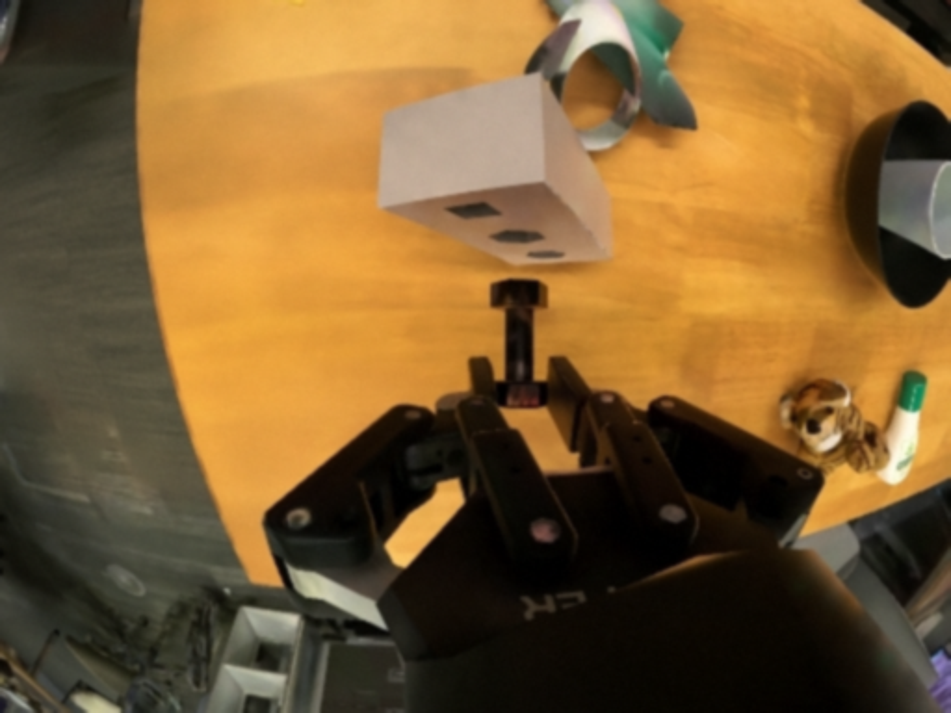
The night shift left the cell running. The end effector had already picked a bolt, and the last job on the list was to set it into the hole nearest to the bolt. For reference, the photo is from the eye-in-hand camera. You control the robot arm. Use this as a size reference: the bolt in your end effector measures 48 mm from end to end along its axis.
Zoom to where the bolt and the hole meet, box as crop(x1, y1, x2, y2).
crop(360, 140, 640, 420)
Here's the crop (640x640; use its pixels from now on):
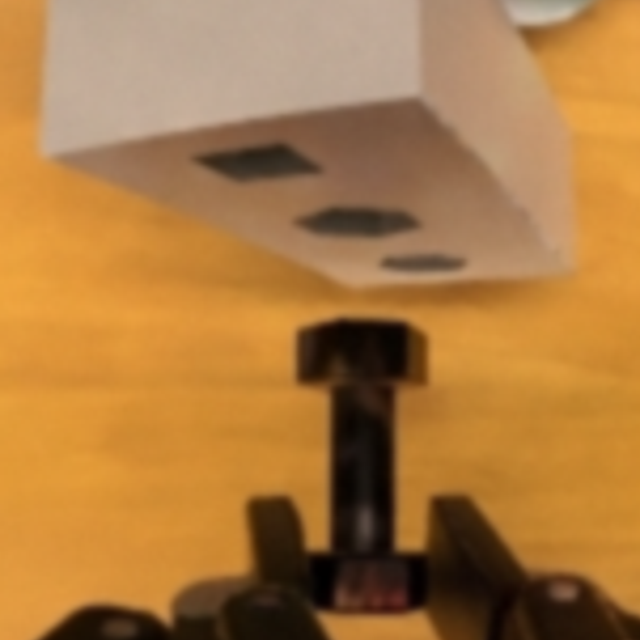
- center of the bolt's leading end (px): (363, 326)
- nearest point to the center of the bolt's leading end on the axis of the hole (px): (358, 326)
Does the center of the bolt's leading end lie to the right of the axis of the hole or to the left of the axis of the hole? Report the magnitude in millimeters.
1 mm right
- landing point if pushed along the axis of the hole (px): (362, 223)
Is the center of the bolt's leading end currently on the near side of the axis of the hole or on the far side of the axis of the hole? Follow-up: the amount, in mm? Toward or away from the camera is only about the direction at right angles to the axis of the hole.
Hard to tell from this view: probably between 9 mm to the near side and 5 mm to the far side. I'd look again from closer, or from another side.
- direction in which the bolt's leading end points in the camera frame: [0.01, -1.00, 0.02]
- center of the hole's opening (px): (358, 223)
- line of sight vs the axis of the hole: 76.5°
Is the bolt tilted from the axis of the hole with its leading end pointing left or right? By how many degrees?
0.1° left
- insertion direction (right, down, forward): [0.01, -1.00, -0.03]
